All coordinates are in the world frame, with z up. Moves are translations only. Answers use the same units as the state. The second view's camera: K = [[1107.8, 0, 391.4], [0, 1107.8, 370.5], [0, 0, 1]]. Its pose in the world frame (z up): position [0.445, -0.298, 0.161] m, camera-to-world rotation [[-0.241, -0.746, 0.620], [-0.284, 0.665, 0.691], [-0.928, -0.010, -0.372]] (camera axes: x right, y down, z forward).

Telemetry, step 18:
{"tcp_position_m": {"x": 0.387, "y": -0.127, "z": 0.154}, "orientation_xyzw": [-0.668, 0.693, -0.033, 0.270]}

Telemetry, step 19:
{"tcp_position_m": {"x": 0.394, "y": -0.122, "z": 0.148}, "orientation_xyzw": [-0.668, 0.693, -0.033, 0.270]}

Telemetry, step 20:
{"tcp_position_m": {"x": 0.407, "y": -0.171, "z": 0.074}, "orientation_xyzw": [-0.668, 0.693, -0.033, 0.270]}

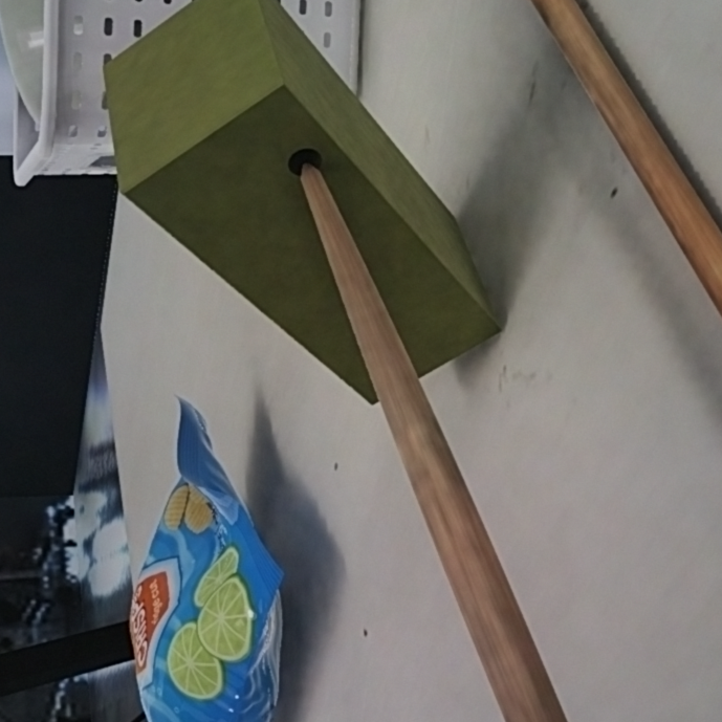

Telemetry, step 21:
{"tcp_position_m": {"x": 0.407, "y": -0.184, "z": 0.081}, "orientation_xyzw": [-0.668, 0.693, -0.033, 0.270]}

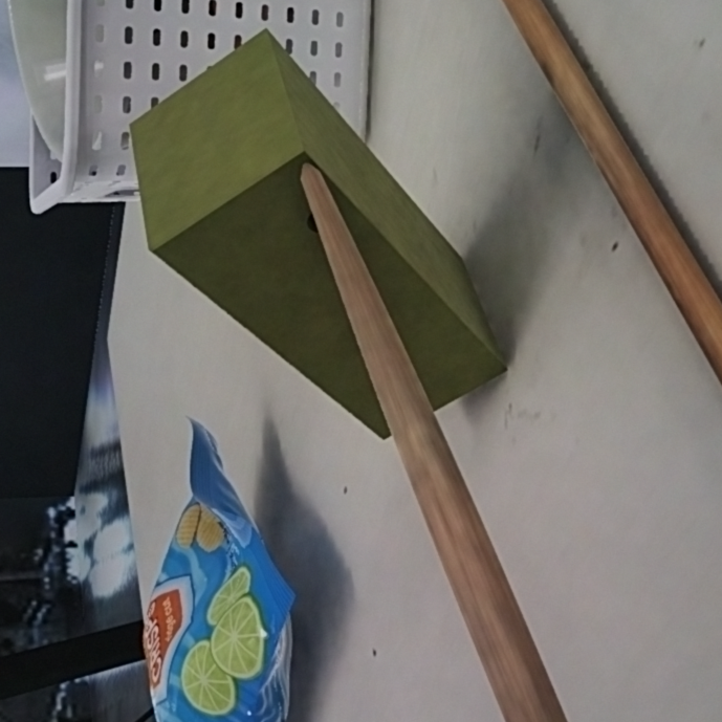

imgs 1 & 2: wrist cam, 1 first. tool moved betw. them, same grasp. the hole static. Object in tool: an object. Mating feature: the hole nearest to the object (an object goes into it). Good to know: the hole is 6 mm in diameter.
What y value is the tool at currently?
-0.184
